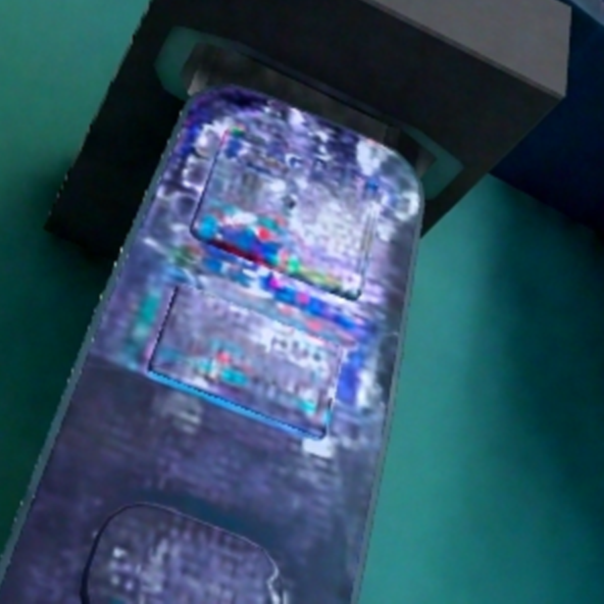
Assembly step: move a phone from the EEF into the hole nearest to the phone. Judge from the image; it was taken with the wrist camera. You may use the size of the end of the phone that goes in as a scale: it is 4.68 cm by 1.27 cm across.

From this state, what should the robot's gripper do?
Tilt the phone's tail end 2° away from the camera, pivoting on its leading end. Roll it 6° clockwise, as seen from its tail end. Then guide it straight in.
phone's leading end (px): (308, 128)
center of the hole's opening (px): (306, 118)
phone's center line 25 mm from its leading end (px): (281, 224)
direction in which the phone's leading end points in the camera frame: [0.26, -0.73, 0.63]
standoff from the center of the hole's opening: 2.5 mm
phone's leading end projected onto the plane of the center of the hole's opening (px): (311, 119)
